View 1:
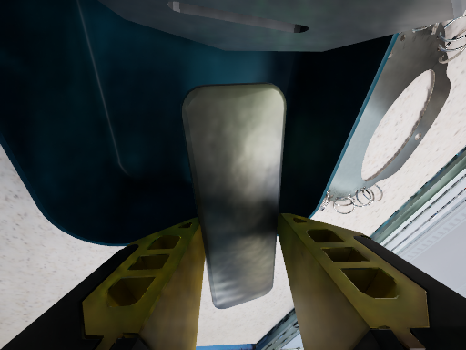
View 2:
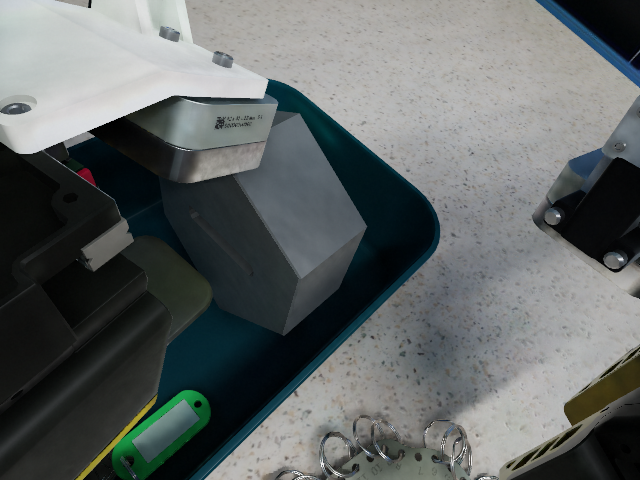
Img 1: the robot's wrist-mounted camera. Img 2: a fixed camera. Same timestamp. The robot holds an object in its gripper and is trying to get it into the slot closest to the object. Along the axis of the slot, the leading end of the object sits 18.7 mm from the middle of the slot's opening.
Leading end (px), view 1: (234, 83)
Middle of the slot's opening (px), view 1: (241, 19)
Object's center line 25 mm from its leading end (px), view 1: (237, 147)
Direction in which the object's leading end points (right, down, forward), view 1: [-0.05, -0.91, -0.41]
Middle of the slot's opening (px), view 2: (219, 240)
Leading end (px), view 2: (185, 261)
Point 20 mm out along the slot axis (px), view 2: (183, 264)
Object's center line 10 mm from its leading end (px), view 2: (167, 275)
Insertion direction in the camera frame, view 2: [0.68, -0.51, 0.53]
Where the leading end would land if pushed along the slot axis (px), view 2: (219, 239)
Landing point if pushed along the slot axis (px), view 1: (241, 18)

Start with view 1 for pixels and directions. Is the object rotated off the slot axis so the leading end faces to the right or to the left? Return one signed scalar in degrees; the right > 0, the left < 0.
-9

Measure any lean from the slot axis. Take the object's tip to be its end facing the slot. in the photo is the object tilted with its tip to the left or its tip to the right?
left

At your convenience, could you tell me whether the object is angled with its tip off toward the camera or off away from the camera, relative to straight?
Away

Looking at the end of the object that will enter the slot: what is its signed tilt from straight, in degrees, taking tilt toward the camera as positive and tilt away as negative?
-4°

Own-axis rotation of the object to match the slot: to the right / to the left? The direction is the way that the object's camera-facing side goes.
Left
